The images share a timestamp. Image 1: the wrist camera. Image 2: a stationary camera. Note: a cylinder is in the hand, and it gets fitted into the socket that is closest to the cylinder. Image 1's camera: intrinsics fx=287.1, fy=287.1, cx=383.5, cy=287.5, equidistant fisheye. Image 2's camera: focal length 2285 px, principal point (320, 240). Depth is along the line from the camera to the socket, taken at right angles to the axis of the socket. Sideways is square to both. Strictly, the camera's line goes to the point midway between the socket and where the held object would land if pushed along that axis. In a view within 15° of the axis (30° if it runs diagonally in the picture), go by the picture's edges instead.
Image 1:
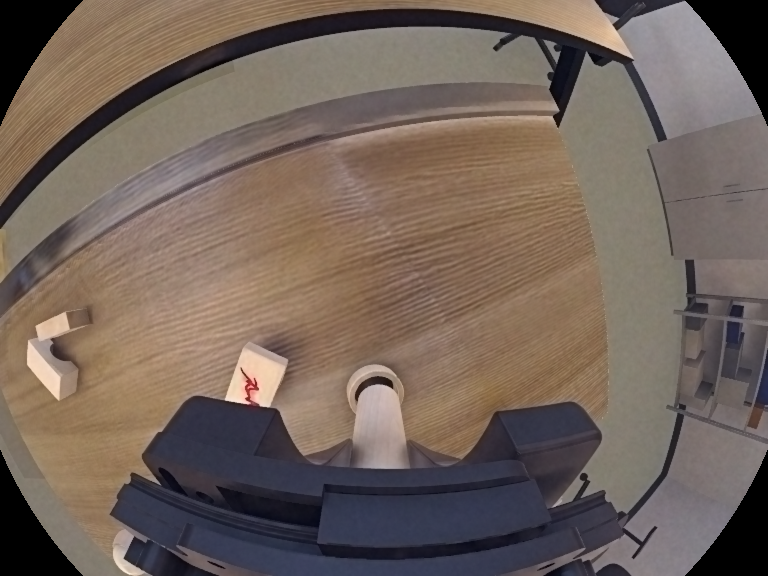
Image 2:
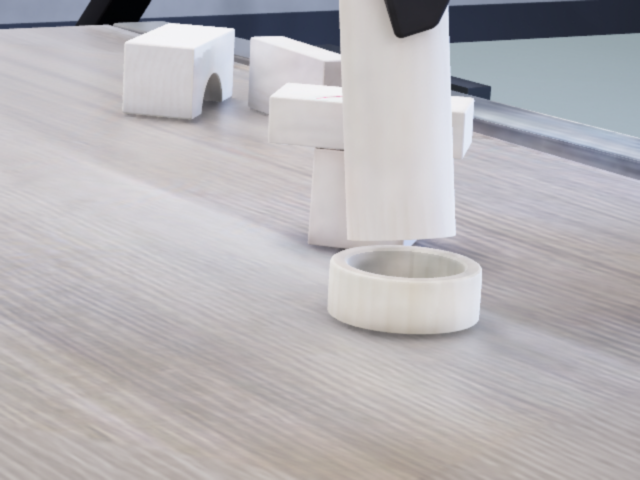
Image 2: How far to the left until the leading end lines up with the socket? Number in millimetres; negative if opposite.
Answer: -2

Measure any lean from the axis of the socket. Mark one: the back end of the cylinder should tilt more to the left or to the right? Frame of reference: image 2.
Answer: right

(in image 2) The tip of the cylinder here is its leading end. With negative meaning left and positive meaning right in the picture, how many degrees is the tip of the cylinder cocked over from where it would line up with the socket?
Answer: 6°

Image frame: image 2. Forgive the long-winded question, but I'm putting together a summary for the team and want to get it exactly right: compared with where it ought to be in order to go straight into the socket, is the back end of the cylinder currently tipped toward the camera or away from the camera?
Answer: Away

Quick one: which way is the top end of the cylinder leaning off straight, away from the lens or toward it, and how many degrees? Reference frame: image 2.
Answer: Away from the lens, 10°

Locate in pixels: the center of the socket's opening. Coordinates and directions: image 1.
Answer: (376, 396)

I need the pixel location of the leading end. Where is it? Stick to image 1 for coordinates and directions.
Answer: (378, 402)

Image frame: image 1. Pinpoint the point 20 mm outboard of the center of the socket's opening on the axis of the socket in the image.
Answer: (382, 408)

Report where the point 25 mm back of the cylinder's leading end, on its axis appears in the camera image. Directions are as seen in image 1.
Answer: (378, 420)

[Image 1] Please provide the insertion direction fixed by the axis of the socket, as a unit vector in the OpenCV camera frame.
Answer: [-0.22, -0.05, 0.97]

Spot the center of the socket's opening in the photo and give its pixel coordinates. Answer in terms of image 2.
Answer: (406, 262)

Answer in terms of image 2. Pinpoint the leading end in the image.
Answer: (401, 237)

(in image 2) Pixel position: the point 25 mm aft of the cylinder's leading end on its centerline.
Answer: (397, 147)

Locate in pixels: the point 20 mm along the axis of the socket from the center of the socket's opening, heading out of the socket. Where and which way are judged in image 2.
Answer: (410, 191)

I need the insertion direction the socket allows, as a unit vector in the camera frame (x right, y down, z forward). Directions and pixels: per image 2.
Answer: [-0.05, 0.97, 0.23]

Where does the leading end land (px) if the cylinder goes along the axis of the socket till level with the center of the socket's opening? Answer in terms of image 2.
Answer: (399, 262)

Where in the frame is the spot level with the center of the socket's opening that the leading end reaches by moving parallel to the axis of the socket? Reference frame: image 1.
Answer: (376, 399)

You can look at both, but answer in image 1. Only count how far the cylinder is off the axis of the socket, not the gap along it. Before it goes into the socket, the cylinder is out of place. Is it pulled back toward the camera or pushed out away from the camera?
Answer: Pushed out

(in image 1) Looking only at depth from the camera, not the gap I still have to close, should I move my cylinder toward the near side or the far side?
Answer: Toward the near side.
